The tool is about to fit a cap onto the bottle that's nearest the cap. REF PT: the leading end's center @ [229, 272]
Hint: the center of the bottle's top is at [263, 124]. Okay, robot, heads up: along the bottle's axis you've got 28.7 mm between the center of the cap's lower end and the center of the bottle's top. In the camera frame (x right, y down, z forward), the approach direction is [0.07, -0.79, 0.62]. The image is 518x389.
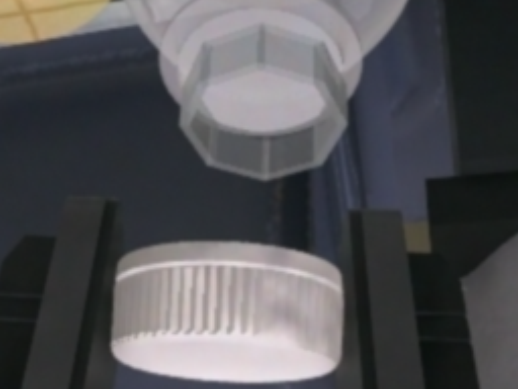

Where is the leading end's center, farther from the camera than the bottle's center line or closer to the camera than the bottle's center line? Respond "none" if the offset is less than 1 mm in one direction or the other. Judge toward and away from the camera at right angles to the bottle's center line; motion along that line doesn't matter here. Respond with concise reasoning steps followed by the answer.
Leading end at [229, 272], bottle at [263, 124]
Gap along the axis ≈ 28.7 mm
Pushed straight on, it lands at [238, 114]
Its miss has a component of 8.9 px closer to the camera
Scale that way ≈ 4.86 px/mm
Offset = 8.9 / 4.86 = 1.8 mm
=> Closer

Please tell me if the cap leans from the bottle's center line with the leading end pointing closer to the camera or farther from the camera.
Closer

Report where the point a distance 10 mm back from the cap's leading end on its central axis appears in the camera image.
[225, 348]

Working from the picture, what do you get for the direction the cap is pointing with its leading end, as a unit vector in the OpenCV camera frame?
[0.06, -0.96, 0.27]

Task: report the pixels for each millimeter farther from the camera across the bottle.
4.8

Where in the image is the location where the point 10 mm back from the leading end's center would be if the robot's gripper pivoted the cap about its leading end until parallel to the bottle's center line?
[225, 336]
